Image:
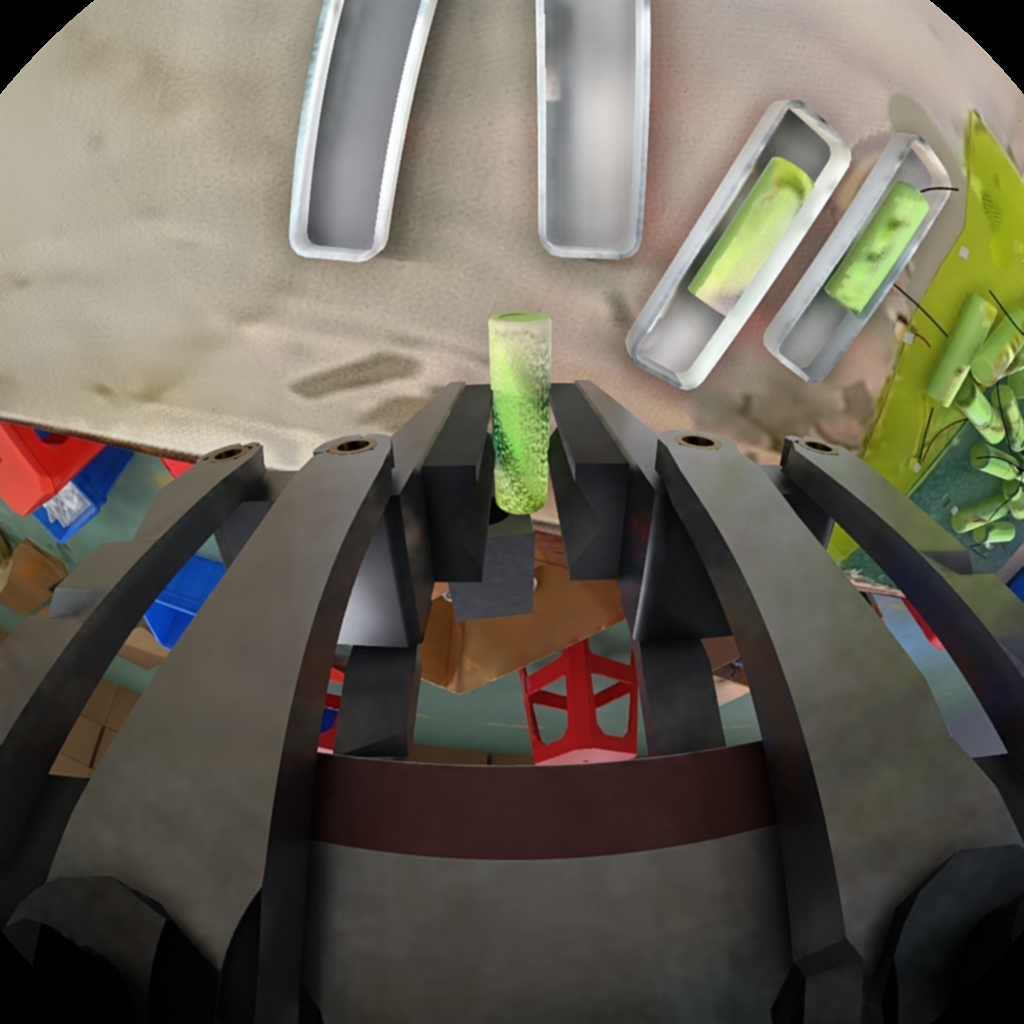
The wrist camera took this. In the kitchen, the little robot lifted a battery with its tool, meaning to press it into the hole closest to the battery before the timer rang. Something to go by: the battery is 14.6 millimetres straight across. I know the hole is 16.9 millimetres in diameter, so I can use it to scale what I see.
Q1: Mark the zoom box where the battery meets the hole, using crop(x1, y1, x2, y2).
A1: crop(400, 350, 710, 660)
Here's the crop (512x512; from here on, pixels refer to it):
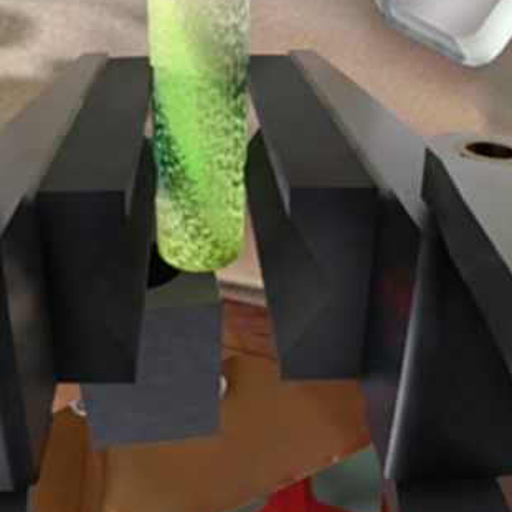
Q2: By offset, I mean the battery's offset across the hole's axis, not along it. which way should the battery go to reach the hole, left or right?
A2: left
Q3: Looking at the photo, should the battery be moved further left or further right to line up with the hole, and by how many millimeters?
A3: Further left, 10.8 mm
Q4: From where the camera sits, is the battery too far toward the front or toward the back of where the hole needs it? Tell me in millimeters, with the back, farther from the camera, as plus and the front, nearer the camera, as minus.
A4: -5.8 mm
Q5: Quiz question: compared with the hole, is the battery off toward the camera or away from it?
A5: Toward it
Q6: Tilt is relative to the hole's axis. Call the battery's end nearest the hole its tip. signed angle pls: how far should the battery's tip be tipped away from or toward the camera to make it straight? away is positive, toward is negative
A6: +8°
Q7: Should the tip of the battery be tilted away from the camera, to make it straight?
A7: Yes
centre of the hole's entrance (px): (140, 257)
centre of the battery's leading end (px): (200, 248)
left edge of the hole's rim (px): (94, 259)
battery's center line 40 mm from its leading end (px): (198, 24)
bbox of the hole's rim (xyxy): [95, 226, 186, 290]
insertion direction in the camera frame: [0.02, 0.72, 0.69]
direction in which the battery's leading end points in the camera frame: [0.02, 0.81, 0.58]
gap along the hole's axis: 6.7 mm
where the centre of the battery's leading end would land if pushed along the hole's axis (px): (200, 276)
